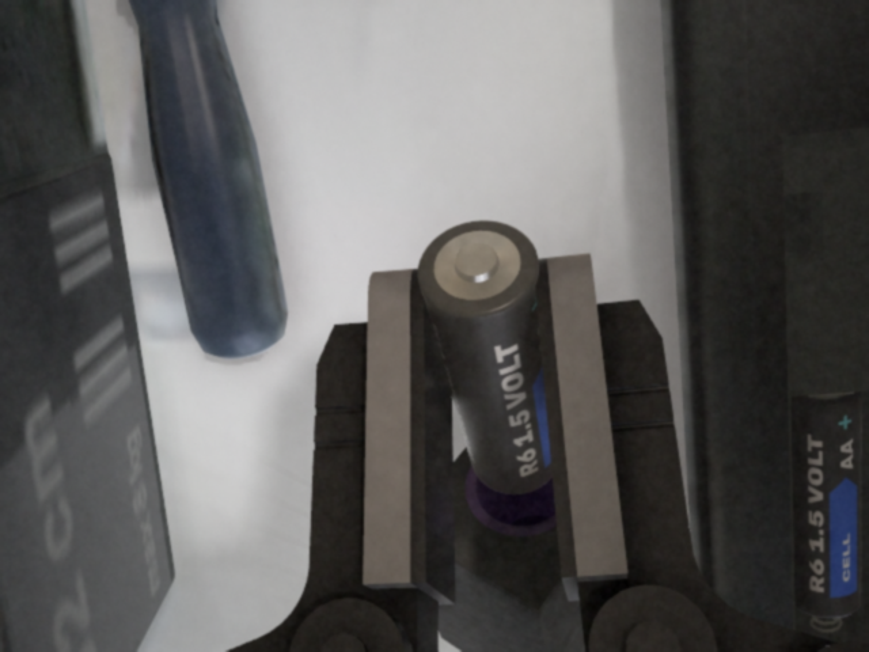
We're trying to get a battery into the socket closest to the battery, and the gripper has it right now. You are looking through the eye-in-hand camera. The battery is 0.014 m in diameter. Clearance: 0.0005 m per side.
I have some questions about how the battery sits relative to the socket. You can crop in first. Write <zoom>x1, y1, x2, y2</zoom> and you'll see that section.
<zoom>200, 110, 710, 620</zoom>
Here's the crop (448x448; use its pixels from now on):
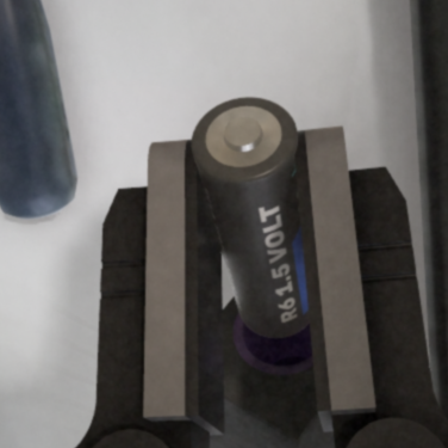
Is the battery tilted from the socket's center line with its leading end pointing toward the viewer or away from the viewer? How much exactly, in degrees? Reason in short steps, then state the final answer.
Leading end at [277, 303]
30 mm back along its center line: [258, 212]
If it were straight, that would be at [256, 190]
The difference has a component of 20.4 px toward the viewer
At about 4.98 px/mm, that's 20.4 / 4.98 = 4.1 mm
Its tail end leans asin(4.1 / 30) = 8° that way, so its leading end points away from the viewer
Final answer: Away, 8 degrees
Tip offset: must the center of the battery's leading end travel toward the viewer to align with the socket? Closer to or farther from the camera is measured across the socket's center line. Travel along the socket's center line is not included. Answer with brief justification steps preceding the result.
Leading end at [277, 303], socket at [283, 329]
Gap along the axis ≈ 4.7 mm
Pushed straight in, it lands at [280, 318]
Its miss has a component of 11.3 px away from the viewer
Scale that way ≈ 4.7 px/mm
Offset = 11.3 / 4.7 = 2.4 mm
Final answer: Yes
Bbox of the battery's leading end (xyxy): [238, 268, 316, 339]
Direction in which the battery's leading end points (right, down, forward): [0.16, 0.56, 0.81]
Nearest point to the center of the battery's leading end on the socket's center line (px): [280, 314]
